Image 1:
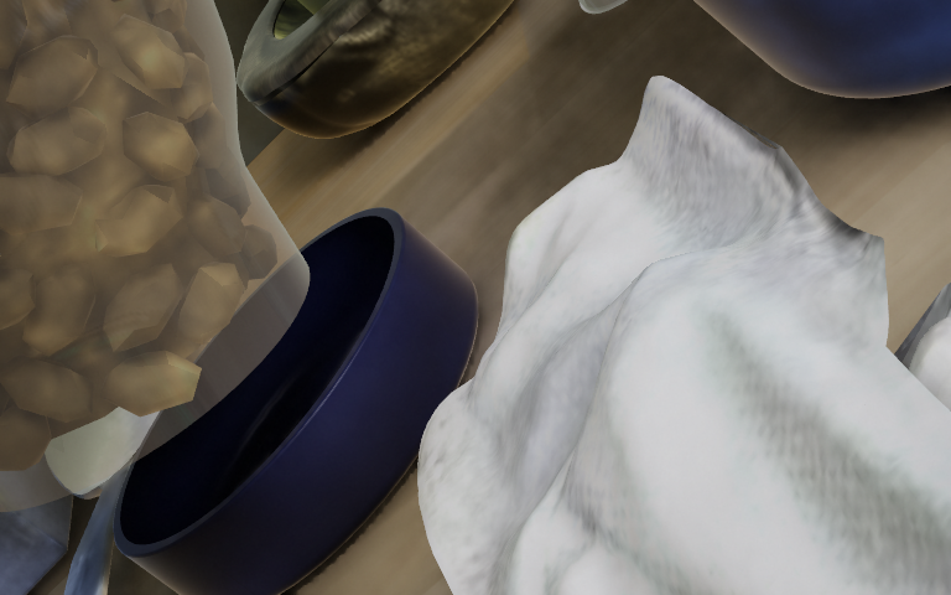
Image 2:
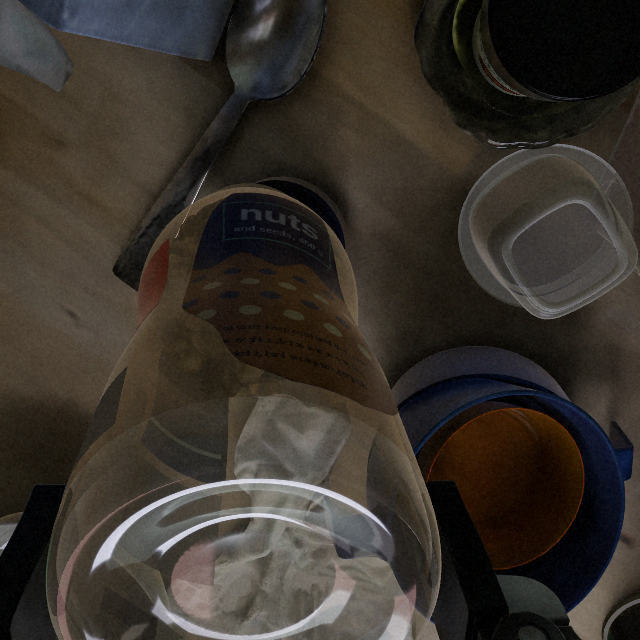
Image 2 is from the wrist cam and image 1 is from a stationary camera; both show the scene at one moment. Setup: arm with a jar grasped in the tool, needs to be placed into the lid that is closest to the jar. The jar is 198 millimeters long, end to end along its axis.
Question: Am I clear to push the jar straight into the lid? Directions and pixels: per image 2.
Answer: Not yet. Tilt the jar's rear end 14.5° to the left and 7.0° toward the top of the picture, pivoting on its leading end. Shift the jar 10.6 mm to the right and 3.5 mm toward the bottom of the picture. Then slide it straight in.
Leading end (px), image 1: [137, 375]
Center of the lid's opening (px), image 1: [254, 374]
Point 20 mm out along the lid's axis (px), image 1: [153, 294]
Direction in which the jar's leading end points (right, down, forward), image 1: [0.49, 0.78, 0.38]
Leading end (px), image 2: [249, 247]
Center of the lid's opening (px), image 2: [278, 248]
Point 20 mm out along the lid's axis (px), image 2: [268, 258]
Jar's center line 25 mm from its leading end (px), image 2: [249, 266]
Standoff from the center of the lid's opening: 13.7 mm
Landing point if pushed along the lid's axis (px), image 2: [257, 240]
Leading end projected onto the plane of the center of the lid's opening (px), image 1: [206, 429]
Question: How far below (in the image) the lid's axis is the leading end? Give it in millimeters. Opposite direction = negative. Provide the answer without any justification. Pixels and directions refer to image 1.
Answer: 11.0
